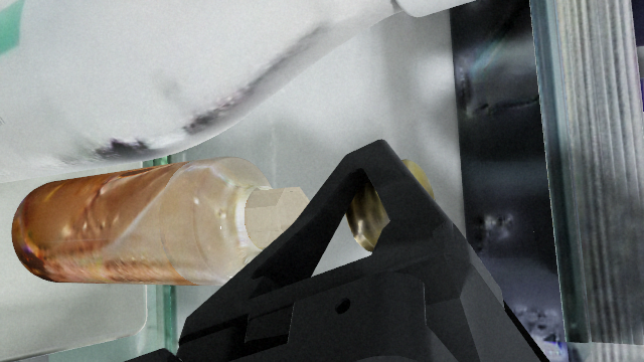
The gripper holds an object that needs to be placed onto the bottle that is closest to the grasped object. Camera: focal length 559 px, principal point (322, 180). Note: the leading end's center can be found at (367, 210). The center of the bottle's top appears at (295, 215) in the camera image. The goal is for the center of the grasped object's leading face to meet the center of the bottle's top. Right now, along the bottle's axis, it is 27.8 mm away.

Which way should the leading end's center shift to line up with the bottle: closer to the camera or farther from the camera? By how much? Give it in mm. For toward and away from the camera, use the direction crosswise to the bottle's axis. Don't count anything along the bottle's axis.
closer, 0.6 mm
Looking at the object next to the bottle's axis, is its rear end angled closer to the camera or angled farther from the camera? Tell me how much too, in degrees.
closer, 1°
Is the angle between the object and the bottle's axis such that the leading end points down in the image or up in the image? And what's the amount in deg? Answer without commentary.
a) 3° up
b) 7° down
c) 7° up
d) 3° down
b
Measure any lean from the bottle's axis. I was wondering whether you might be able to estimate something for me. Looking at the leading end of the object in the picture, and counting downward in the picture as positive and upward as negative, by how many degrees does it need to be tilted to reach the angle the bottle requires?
-7°
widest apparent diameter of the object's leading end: 84 px
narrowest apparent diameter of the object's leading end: 42 px
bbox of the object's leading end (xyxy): [343, 170, 388, 252]
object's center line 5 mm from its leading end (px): (380, 207)
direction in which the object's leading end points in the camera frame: [-0.80, 0.22, 0.55]
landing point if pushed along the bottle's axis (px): (296, 215)
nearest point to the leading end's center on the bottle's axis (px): (366, 210)
